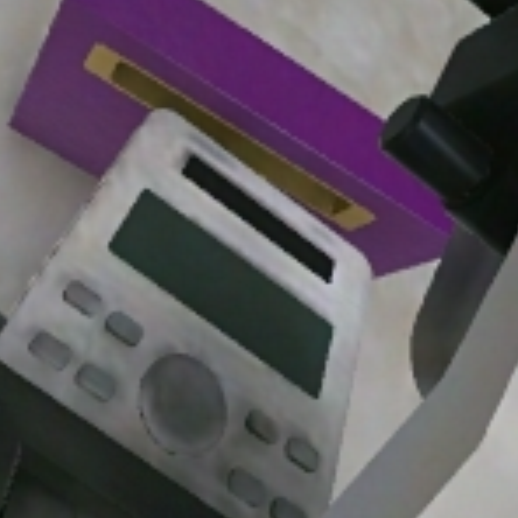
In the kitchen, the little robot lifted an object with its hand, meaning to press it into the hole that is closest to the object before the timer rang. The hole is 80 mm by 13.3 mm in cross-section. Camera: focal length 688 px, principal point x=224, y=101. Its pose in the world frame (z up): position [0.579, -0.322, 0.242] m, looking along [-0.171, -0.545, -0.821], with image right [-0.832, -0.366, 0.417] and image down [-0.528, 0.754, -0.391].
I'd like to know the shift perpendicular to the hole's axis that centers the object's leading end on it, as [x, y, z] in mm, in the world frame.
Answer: [14.1, 0.0, 2.1]

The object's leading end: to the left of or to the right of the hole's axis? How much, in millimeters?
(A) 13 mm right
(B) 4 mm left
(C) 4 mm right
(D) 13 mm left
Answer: A

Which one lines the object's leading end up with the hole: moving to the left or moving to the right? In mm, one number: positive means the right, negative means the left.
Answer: -13

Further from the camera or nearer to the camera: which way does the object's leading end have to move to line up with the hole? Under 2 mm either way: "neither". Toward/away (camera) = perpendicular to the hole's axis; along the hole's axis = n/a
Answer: Nearer

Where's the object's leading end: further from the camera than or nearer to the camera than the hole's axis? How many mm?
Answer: Further, 6 mm

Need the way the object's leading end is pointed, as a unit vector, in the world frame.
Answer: [-0.11, -0.94, -0.33]

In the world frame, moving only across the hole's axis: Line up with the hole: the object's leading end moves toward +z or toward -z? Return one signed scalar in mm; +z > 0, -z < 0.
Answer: +2

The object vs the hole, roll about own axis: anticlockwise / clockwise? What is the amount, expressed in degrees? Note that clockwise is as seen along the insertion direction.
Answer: Clockwise, 0.5°

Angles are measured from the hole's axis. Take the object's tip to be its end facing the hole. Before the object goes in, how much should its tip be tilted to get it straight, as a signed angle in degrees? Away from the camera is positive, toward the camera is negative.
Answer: -20.3°

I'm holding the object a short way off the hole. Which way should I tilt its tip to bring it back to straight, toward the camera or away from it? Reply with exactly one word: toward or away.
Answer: toward
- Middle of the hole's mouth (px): x=232, y=142
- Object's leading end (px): x=259, y=193
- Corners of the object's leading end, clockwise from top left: x=168, y=104, x=370, y=256, x=343, y=275, x=148, y=129
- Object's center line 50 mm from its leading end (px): x=203, y=328
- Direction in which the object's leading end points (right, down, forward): [0.30, -0.52, 0.80]
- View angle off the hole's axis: 59.8°
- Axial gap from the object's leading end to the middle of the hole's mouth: 8 mm
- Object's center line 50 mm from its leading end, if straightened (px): x=191, y=358
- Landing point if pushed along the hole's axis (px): x=268, y=169
